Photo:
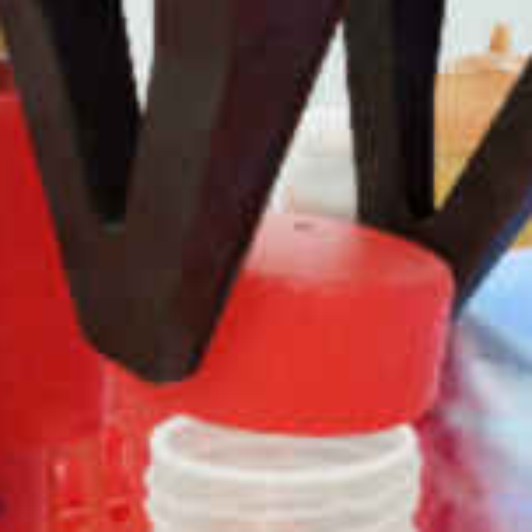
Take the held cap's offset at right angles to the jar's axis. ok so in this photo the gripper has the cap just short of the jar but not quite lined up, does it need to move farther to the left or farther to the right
farther to the right
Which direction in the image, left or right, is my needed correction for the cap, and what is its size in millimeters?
Right, 2 mm
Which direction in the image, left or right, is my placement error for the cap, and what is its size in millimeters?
Left, 2 mm
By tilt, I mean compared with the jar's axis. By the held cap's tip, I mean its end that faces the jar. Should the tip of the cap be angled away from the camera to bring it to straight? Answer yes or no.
no
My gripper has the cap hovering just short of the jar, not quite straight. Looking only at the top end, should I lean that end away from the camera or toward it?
Away from the camera.
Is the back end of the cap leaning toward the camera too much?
Yes
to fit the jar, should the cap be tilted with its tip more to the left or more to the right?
right
